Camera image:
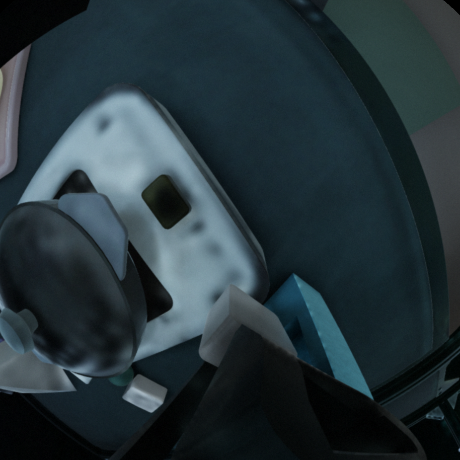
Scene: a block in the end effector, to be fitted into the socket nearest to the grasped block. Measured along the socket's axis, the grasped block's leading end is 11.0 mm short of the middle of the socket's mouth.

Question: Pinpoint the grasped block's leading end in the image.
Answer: (273, 348)

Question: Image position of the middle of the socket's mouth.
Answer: (288, 353)

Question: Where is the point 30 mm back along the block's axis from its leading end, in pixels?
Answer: (225, 320)

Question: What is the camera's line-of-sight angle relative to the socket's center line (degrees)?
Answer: 56 degrees

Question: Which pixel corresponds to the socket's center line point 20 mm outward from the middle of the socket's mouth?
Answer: (260, 336)

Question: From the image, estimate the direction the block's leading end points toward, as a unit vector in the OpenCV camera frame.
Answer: [0.80, 0.58, 0.18]

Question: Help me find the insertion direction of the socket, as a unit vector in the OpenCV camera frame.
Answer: [0.81, 0.57, 0.14]

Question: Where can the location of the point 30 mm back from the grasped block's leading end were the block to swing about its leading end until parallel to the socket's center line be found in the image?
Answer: (224, 319)

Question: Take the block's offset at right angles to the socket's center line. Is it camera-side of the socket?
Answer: Yes.

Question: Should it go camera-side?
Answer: No.

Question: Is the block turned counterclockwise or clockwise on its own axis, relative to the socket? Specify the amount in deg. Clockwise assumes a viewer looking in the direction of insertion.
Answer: counterclockwise, 10 degrees

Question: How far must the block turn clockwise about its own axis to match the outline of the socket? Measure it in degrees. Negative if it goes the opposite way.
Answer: 10

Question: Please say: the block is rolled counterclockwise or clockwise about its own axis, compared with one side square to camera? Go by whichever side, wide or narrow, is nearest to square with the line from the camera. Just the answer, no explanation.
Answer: clockwise

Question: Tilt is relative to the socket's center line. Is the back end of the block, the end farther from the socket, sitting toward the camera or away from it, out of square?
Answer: Toward the camera

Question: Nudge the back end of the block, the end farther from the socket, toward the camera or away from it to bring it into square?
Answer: Away from it

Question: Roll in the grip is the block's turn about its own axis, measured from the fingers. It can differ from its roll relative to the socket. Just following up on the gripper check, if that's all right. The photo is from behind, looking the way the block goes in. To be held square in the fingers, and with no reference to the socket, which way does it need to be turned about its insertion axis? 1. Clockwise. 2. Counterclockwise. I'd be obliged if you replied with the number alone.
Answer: 1

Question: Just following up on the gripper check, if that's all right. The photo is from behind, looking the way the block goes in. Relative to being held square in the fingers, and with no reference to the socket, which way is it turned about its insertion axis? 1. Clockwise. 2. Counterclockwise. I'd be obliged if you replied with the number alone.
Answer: 2

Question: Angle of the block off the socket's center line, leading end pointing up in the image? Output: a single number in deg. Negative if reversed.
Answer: 0

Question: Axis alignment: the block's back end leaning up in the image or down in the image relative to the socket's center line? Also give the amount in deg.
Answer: 0 degrees
